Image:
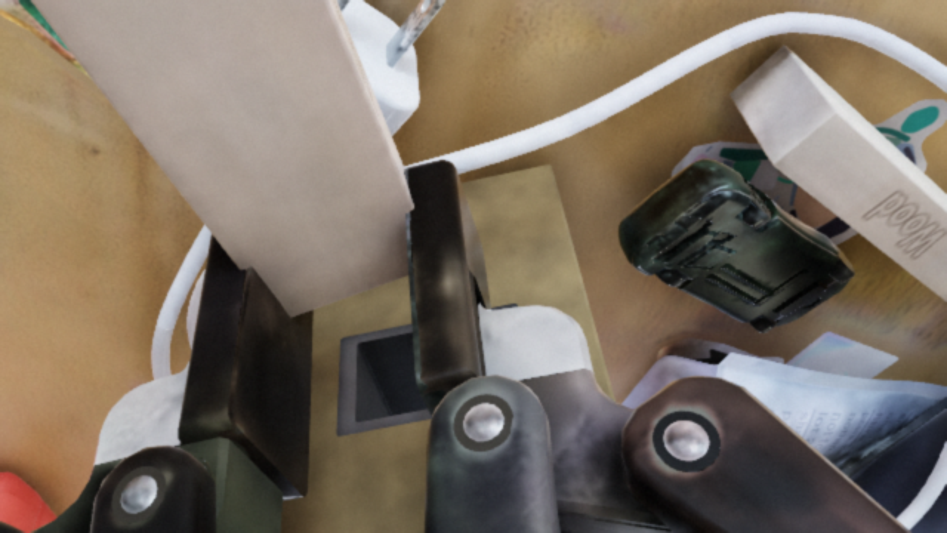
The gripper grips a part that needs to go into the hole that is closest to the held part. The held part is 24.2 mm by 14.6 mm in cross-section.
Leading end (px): (350, 256)
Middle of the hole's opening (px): (431, 366)
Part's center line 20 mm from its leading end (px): (299, 167)
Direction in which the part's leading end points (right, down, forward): [0.20, 0.56, 0.80]
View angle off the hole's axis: 41 deg
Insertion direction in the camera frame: [0.19, 0.70, 0.69]
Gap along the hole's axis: 31.0 mm
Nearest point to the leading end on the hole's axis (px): (384, 240)
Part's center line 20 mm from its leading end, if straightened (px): (305, 148)
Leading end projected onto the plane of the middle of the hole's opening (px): (402, 381)
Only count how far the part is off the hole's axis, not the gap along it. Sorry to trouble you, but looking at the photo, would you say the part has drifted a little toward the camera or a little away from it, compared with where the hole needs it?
toward
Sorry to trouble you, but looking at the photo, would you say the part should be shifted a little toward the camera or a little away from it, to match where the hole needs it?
away
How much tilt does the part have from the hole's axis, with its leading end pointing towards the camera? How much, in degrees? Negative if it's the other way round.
-9
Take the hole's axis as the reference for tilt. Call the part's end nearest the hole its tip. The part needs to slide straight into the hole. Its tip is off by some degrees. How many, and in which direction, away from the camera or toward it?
9 degrees, away from the camera.
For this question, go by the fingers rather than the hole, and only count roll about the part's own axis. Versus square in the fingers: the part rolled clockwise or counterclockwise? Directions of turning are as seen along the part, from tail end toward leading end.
Counterclockwise
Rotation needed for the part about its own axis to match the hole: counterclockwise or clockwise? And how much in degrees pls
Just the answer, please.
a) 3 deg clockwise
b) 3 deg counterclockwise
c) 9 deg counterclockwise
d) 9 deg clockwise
d
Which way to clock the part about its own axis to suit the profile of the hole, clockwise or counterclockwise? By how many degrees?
9 deg clockwise
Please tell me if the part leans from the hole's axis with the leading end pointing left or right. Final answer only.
Right
